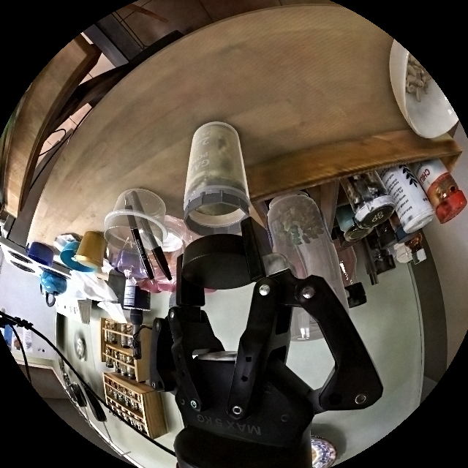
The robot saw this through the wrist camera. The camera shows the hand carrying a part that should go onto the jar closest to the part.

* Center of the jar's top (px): [217, 222]
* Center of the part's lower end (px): [222, 257]
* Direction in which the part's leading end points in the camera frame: [-0.06, -0.78, 0.63]
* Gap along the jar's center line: 23.0 mm
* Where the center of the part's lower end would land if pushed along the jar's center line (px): [220, 227]
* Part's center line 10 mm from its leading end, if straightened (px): [223, 271]
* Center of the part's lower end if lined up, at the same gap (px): [218, 253]

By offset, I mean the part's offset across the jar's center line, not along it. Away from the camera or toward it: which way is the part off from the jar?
away

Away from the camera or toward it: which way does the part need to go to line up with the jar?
toward

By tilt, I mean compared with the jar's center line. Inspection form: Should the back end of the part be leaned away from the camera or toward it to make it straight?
The back end should be leaned 11° away from the camera.

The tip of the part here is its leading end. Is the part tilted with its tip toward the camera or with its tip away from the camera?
It's tilted 11° with its tip away from the camera.
